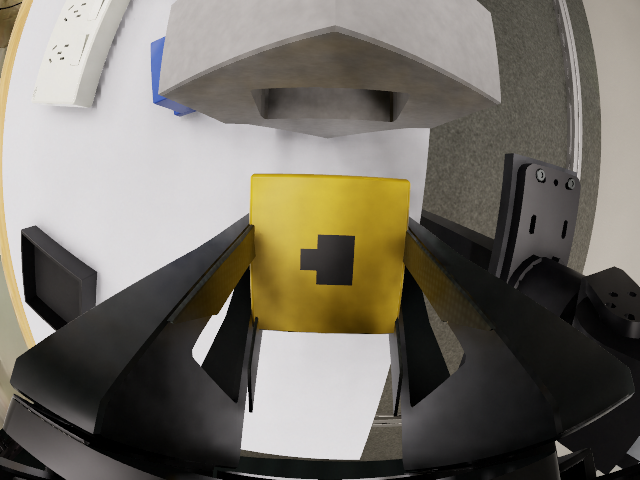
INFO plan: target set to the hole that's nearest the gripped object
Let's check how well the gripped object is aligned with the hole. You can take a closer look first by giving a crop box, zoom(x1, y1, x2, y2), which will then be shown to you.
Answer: zoom(130, 0, 520, 390)
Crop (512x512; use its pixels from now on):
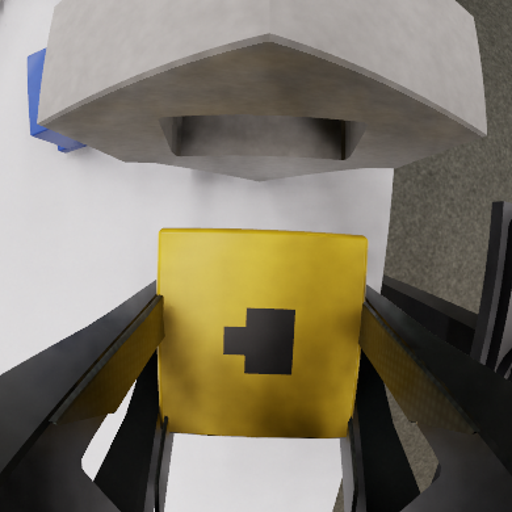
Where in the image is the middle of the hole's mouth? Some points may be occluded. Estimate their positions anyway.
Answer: (262, 139)
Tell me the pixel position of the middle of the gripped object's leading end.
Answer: (262, 234)
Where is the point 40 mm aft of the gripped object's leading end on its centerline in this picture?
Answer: (256, 382)
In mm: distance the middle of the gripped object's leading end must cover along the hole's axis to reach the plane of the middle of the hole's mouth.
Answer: 25.7 mm
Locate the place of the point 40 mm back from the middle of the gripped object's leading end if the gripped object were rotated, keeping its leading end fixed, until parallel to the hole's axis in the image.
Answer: (258, 378)
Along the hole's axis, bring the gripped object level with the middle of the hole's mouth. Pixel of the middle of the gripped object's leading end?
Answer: (263, 137)
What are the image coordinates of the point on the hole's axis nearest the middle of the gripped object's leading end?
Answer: (260, 234)
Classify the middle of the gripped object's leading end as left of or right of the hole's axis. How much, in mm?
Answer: right, 0.5 mm
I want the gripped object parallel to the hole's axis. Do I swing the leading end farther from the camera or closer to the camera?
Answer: closer
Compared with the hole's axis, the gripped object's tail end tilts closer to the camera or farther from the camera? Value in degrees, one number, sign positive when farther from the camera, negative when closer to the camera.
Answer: -4
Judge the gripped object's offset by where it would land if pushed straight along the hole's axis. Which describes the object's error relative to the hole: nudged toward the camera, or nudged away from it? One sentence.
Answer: It's nudged toward the camera.
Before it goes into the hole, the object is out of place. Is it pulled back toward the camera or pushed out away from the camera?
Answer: Pulled back
